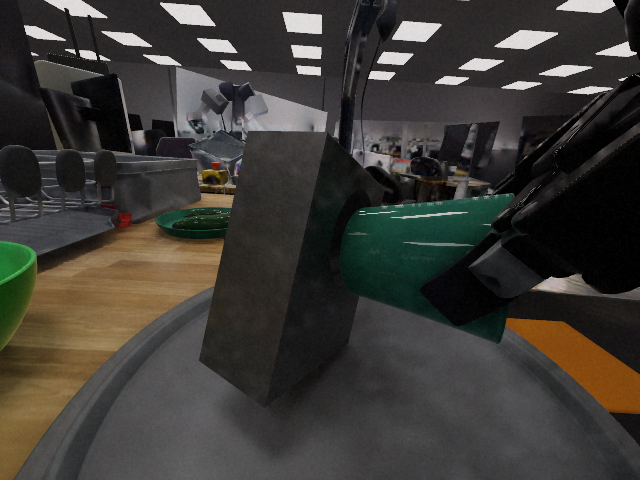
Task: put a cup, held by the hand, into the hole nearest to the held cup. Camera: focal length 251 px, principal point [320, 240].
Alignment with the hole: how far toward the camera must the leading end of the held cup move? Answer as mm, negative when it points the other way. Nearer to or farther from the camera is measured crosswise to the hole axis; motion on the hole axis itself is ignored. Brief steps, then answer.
Leading end at [357, 249], hole at [353, 238]
Gap along the axis ≈ 3.5 mm
Pushed straight in, it lands at [352, 248]
Its miss has a component of 1.8 px away from the camera
Scale that way ≈ 0.52 px/mm
Offset = 1.8 / 0.52 = 3.5 mm
Final answer: 3.5
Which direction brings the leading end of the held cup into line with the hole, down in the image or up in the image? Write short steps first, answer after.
Leading end at [357, 249], hole at [353, 238]
Gap along the axis ≈ 3.5 mm
Pushed straight in, it lands at [352, 248]
Its miss has a component of 9.6 px down in the image
Scale that way ≈ 1.46 px/mm
Offset = 9.6 / 1.46 = 6.6 mm
Final answer: up
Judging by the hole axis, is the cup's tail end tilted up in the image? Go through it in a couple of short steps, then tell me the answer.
Leading end at [357, 249]
50 mm back along its center line: [436, 260]
If it were straight, that would be at [435, 269]
The difference has a component of 9.2 px up in the image
At about 1.71 px/mm, that's 9.2 / 1.71 = 5.4 mm
Its tail end leans asin(5.4 / 50) = 6° that way, so its leading end points down in the image
Final answer: yes
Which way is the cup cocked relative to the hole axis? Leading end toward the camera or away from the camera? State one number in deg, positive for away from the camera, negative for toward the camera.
4
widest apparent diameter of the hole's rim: 98 px
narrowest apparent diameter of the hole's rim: 36 px
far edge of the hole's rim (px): [367, 242]
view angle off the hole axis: 69°
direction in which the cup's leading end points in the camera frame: [-0.84, -0.10, 0.54]
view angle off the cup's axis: 66°
